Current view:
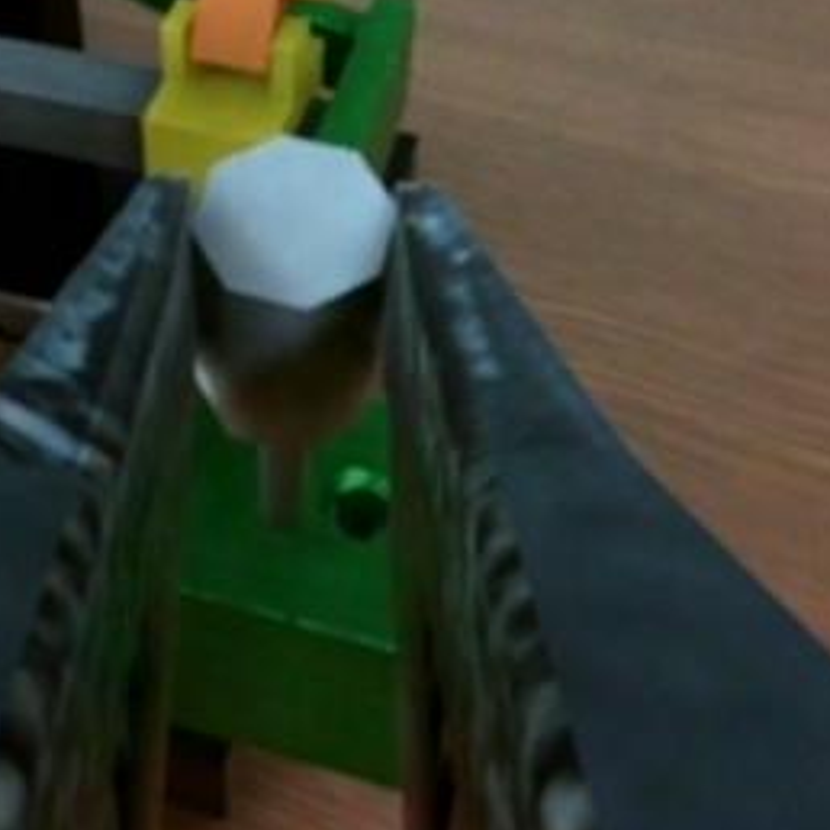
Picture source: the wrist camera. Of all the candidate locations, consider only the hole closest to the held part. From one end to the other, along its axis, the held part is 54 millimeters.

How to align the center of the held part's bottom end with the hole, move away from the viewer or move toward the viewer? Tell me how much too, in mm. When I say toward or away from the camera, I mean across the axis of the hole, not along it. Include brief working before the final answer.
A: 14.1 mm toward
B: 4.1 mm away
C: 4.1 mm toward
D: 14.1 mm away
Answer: Bottom at [281, 527], hole at [359, 504]
Gap along the axis ≈ 1.5 mm
Pushed straight in, it lands at [281, 536]
Its miss has a component of 36.1 px toward the viewer
Scale that way ≈ 8.78 px/mm
Offset = 36.1 / 8.78 = 4.1 mm
Answer: B
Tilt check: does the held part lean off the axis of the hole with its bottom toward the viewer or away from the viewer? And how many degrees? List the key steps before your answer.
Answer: Bottom at [281, 527]
50 mm back along its center line: [292, 247]
If it were straight, that would be at [286, 156]
The difference has a component of 82.9 px toward the viewer
At about 9.31 px/mm, that's 82.9 / 9.31 = 8.9 mm
Its tail end leans asin(8.9 / 50) = 10° that way, so its bottom points away from the viewer
Answer: 10° away
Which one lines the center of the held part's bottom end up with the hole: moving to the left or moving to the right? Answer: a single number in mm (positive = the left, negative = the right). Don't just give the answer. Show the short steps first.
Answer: Bottom at [281, 527], hole at [359, 504]
Gap along the axis ≈ 1.5 mm
Pushed straight in, it lands at [281, 536]
Its miss has a component of 76.6 px to the left
Scale that way ≈ 9.79 px/mm
Offset = 76.6 / 9.79 = 7.8 mm
Answer: -7.8
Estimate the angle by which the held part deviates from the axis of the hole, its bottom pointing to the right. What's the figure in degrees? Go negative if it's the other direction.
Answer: -1
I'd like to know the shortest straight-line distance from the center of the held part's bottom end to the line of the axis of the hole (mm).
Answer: 8.8
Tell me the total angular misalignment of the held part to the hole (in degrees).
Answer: 10
